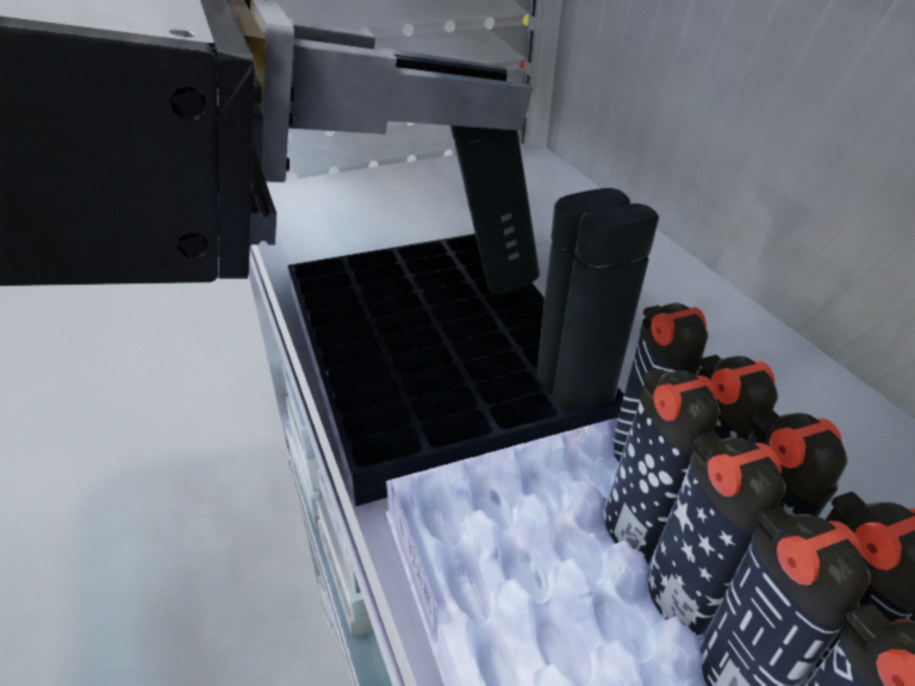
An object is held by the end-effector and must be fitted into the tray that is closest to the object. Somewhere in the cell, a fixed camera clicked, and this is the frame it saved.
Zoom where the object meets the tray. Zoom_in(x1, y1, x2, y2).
zoom_in(270, 110, 620, 460)
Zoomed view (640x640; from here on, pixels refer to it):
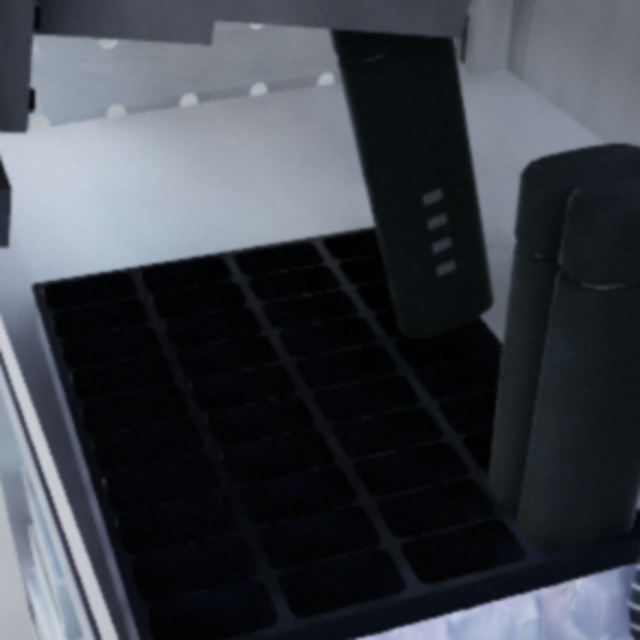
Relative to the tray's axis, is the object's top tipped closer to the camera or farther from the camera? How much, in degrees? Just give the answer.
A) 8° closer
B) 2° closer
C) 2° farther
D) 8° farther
A
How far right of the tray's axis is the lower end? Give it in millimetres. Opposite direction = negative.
2.5
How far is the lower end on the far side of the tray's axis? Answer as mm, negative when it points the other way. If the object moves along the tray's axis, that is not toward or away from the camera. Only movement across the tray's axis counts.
1.9
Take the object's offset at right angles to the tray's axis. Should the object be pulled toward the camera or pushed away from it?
pulled
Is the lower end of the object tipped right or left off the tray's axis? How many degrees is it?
right, 12°
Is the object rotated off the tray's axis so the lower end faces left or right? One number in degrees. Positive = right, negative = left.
12
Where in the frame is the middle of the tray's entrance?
x=434, y=332
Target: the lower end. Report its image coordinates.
x=447, y=316
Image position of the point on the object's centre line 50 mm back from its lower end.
x=408, y=120
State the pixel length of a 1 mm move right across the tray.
4.5
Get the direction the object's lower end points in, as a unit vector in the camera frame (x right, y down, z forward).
[0.21, 0.69, 0.69]
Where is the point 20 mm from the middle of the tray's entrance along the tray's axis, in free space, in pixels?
x=440, y=255
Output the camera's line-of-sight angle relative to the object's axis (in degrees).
50°
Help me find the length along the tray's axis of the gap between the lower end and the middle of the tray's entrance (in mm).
3.5 mm
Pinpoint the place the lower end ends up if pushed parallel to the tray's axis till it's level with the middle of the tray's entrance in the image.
x=445, y=329
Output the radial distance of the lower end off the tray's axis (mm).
3.1 mm
